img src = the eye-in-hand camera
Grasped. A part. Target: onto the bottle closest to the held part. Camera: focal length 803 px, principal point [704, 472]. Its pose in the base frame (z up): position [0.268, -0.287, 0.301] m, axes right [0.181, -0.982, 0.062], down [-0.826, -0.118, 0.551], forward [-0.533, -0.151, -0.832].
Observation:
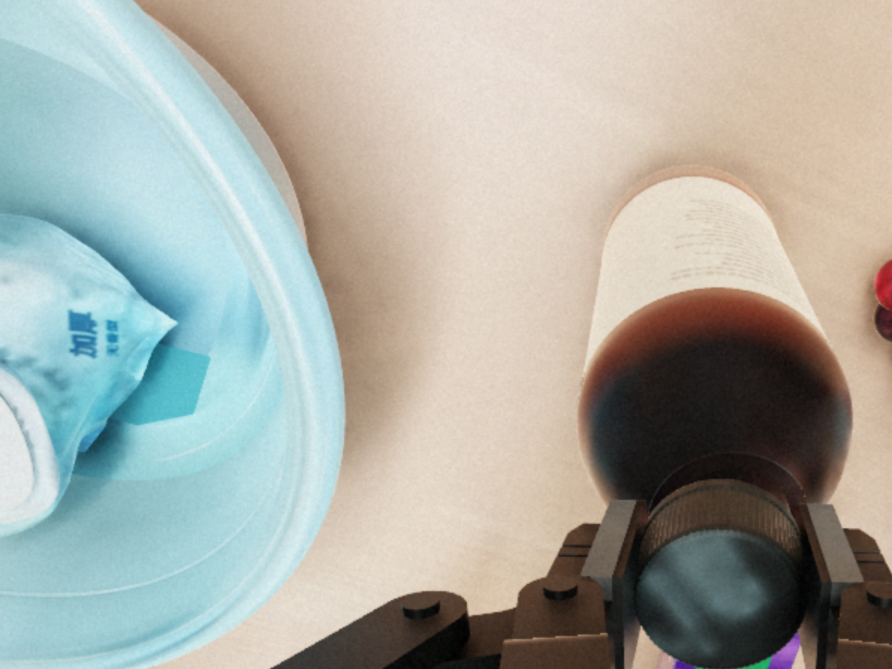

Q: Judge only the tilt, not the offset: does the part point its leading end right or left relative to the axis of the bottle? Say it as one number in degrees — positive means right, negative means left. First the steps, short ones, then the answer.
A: Leading end at [720, 550]
10 mm back along its center line: [720, 580]
If it were straight, that would be at [725, 586]
The difference has a component of 3.8 px left
At about 5.58 px/mm, that's 3.8 / 5.58 = 0.7 mm
Its tail end leans asin(0.7 / 10) = 4° that way, so its leading end points right
Final answer: 4

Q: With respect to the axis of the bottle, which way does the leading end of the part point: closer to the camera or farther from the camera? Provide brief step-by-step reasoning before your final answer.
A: If it were straight, the part would be seen about 39° from end-on
It's seen about 31° from end-on
Its tail end leans 39 - 31 = 8° closer to the camera, so its leading end points farther from the camera
Final answer: farther

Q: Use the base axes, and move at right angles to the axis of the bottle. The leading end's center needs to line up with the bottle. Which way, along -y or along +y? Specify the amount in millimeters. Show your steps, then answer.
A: Move right ≈ 2.2 mm, along [0.30, -0.95, 0.00]
Move farther from the camera ≈ 0.3 mm, along [-0.95, -0.30, 0.00]
y: 2.2 × -0.95 + 0.3 × -0.3 = -2.2 mm
Final answer: -y, 2.2 mm

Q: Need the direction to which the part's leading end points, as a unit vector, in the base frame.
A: [-0.12, -0.11, -0.99]

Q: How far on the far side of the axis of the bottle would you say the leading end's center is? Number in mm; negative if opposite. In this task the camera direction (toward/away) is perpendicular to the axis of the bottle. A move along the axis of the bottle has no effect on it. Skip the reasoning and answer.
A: -0.3

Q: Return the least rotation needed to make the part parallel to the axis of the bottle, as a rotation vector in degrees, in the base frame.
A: [6, -7, 0]
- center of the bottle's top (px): [728, 521]
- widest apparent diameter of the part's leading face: 162 px
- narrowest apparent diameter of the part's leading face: 139 px
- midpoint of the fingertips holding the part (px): [720, 560]
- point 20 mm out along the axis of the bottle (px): [738, 589]
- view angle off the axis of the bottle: 37°
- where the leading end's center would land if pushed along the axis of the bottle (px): [717, 522]
